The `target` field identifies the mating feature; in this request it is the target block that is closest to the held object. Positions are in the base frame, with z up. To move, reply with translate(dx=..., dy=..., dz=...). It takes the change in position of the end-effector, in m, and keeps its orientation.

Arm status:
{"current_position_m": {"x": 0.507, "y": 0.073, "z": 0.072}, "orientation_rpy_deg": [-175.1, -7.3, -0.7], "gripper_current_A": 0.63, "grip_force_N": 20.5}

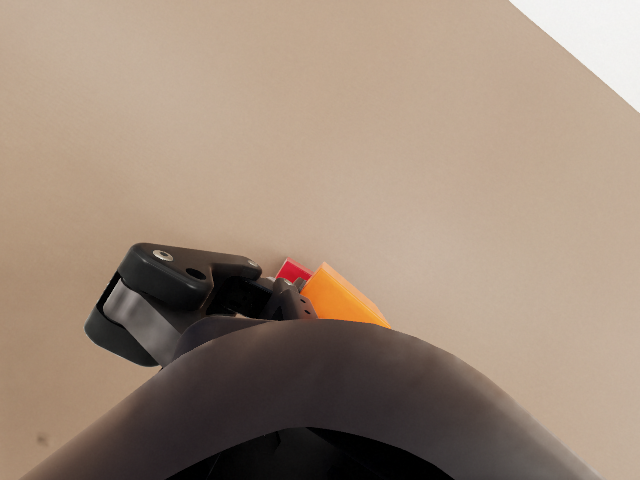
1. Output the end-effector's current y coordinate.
0.073

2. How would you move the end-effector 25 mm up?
translate(dx=0.000, dy=0.000, dz=0.025)
